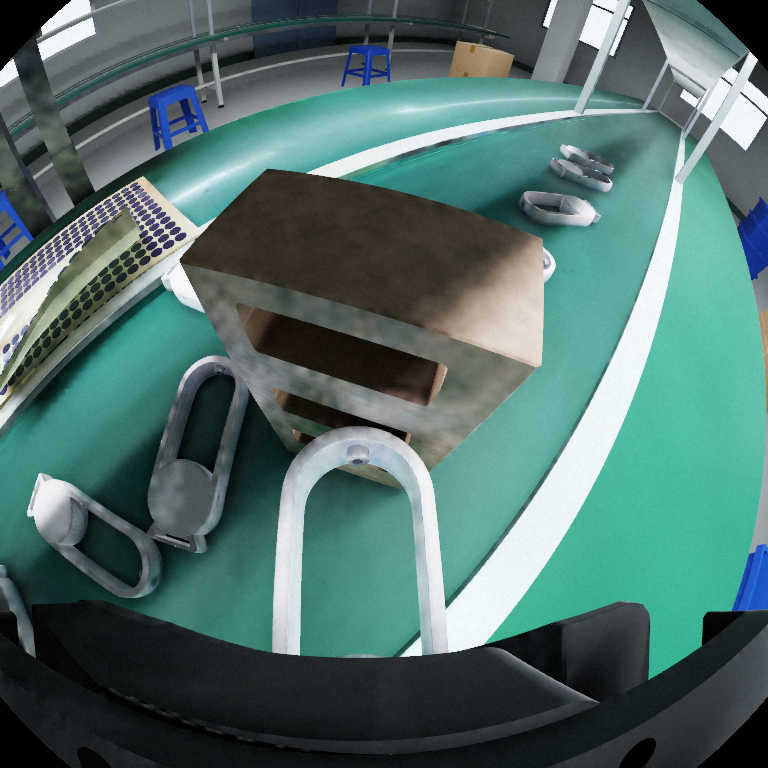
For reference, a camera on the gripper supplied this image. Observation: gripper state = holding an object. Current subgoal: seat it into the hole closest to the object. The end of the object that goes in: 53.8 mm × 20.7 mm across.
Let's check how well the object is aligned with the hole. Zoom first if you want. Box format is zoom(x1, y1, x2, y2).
zoom(160, 358, 570, 768)
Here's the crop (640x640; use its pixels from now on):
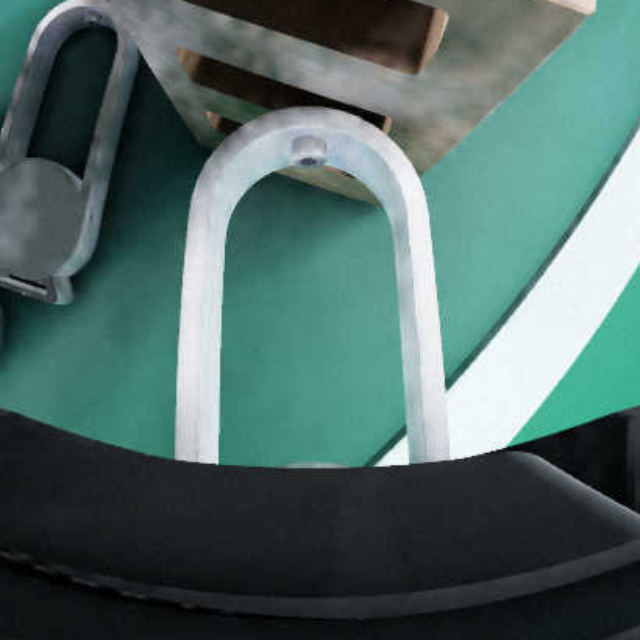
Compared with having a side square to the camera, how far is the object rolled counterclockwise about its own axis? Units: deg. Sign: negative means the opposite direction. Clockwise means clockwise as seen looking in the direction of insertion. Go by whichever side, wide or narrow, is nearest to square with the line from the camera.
1
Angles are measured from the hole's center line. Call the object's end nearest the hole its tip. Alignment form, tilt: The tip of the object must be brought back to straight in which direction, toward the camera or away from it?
The tip must be brought back 15° toward the camera.
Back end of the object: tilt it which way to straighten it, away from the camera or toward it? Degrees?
Away from the camera, 15°
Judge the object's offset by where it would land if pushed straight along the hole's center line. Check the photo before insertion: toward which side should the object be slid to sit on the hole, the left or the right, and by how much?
The left, 8.8 mm
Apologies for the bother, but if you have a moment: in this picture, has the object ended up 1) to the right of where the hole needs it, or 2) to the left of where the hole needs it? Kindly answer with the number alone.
1
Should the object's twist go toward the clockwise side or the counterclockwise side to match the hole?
clockwise
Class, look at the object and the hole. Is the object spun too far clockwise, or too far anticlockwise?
anticlockwise
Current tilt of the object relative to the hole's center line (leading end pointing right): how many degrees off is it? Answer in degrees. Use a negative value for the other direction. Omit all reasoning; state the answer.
-16
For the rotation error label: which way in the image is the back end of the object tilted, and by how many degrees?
Right, 16°
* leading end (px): (308, 121)
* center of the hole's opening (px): (280, 98)
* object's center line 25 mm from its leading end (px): (308, 214)
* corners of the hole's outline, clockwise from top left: (170, 43), (396, 119), (380, 146), (188, 80)
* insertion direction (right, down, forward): [0.30, -0.85, 0.44]
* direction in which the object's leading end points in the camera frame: [-0.04, -0.79, 0.62]
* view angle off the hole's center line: 72°
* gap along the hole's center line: 3.7 mm
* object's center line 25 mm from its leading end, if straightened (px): (276, 213)
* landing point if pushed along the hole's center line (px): (313, 108)
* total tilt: 22°
